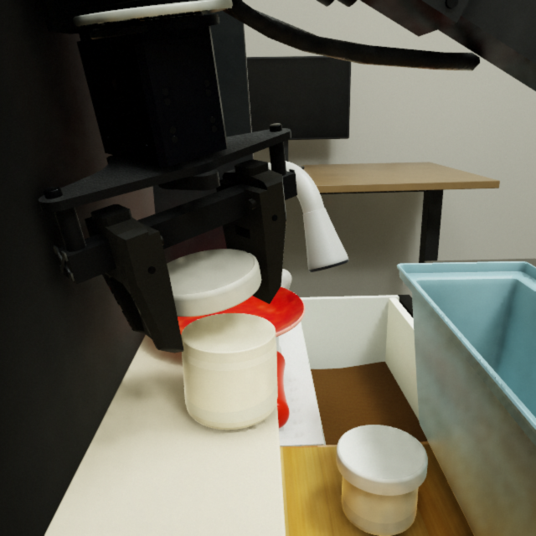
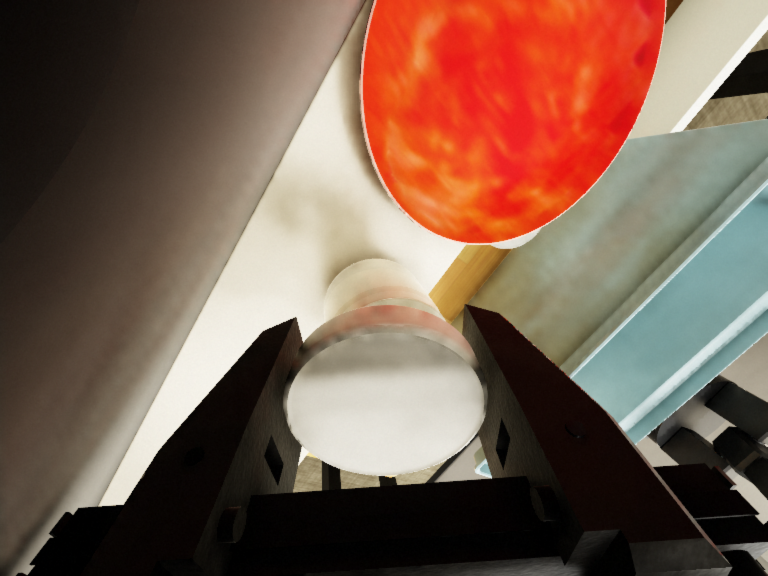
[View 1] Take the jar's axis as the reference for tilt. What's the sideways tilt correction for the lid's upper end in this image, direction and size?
Right, 9°
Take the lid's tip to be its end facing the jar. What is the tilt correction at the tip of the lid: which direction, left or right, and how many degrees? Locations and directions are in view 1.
Left, 9°
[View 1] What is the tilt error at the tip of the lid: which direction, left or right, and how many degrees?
Right, 9°
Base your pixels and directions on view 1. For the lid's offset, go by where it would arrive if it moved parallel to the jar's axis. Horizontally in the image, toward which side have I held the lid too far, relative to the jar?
The left.
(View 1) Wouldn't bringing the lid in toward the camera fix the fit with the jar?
Yes
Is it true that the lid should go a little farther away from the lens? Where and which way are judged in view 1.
No
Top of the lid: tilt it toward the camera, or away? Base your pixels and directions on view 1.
Away
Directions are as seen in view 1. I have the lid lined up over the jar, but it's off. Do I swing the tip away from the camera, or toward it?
Toward the camera.
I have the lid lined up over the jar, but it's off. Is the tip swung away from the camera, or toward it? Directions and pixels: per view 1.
Away from the camera.
